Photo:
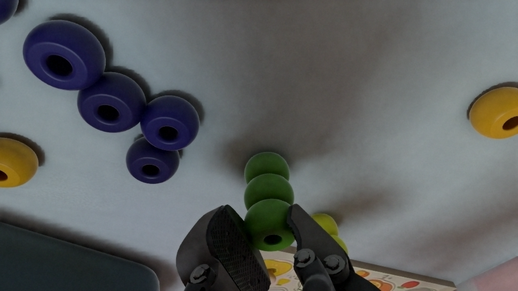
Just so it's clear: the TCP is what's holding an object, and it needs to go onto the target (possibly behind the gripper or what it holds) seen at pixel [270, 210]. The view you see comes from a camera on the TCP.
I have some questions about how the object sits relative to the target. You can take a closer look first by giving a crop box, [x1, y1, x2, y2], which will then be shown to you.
[220, 150, 320, 250]
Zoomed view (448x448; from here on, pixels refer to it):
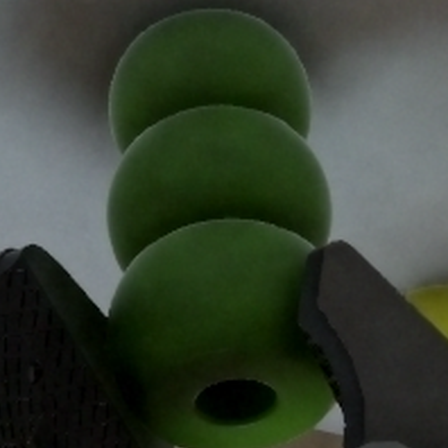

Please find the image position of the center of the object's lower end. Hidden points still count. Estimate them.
x=223, y=274

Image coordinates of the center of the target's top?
x=226, y=270

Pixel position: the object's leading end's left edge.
x=124, y=284

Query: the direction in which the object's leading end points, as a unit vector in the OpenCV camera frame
[-0.05, -0.66, 0.75]

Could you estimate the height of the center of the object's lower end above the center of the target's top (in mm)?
1.9 mm

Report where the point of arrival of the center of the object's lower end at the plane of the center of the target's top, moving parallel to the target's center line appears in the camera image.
x=221, y=262

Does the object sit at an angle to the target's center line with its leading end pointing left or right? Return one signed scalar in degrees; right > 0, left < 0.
1

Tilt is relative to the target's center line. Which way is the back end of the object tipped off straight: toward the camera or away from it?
The back end is tipped toward the camera.

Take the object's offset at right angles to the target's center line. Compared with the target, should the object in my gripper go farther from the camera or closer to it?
It should go farther from the camera.

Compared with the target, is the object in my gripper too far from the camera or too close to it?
It's too close to the camera.
